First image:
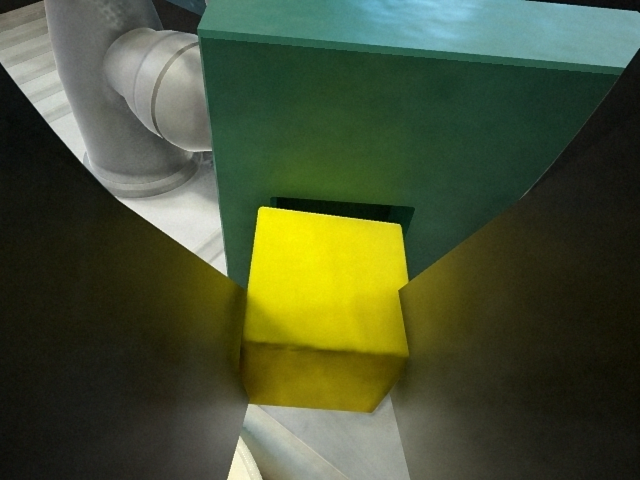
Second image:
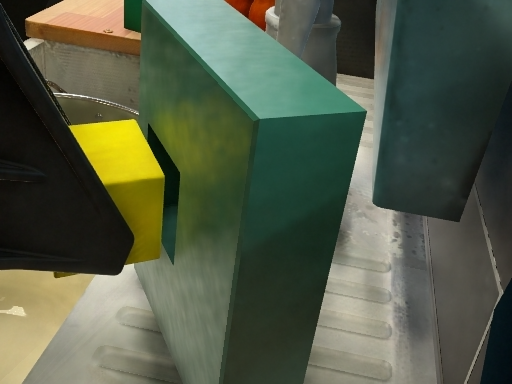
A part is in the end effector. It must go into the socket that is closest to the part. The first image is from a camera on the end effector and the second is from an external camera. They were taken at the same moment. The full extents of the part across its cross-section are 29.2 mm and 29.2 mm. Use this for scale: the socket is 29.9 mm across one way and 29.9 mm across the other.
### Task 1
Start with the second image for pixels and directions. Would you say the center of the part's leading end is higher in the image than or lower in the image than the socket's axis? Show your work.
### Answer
Leading end at [148, 188], socket at [160, 192]
Gap along the axis ≈ 2.6 mm
Pushed straight in, it lands at [157, 187]
Its miss has a component of 6.2 px toward the top of the picture
Scale that way ≈ 3.51 px/mm
Offset = 6.2 / 3.51 = 1.8 mm
=> Higher
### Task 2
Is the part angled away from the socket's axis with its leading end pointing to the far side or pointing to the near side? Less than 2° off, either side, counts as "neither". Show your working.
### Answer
If it were straight, the part would be seen about 76° from end-on
It's seen about 76° from end-on
Its tail end leans 76 - 76 = 0°
=> neither
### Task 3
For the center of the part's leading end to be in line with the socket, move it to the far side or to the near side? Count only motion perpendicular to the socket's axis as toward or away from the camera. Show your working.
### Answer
The second image: leading end at [148, 188], socket at [160, 192]
The first image: leading end at [319, 256], socket at [335, 248]
Let g be the gap along the axis, d the offset away from the second image's camera, and s the offset downward in the second image
s ≈ -1.8 mm
In the second image it looks 3.4 mm out along the axis: 0.96 g + 0.27 d = 3.4
In the first image it looks -3.6 mm across the axis (right is positive): -0.9 d + 0.45 s = -3.6
Solving: g = 2.7 mm, d = 3.1 mm
=> Near side
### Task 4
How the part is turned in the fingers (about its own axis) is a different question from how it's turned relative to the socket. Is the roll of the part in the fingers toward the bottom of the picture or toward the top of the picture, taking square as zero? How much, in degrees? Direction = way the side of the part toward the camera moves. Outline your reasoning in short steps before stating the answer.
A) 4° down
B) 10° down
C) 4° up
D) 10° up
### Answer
Across its leading end, its midline runs from [146, 227] to [149, 145]
Square in the fingers, that would run from [149, 232] to [147, 140]
So it's rolled about 10° toward the bottom of the picture
=> B
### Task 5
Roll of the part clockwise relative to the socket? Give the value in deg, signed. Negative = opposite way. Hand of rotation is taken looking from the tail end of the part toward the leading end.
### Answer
5
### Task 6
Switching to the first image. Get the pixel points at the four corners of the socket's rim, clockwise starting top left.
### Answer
[270, 196], [415, 207], [387, 289], [270, 282]
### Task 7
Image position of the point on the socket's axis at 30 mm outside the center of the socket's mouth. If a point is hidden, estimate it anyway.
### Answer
[336, 372]
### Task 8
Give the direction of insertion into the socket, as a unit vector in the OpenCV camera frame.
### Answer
[0.02, -0.76, 0.65]
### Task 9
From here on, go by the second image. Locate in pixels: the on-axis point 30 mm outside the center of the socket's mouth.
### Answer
[50, 205]
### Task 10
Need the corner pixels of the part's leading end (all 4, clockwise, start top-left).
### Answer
[135, 118], [165, 175], [160, 259], [133, 198]
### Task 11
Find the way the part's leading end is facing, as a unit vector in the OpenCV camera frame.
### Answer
[0.91, -0.14, 0.40]
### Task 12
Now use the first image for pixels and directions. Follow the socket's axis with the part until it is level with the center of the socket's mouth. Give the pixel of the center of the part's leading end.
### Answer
[319, 247]
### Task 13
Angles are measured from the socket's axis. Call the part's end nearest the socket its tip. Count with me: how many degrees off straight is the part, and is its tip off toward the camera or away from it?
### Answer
2 degrees, toward the camera.
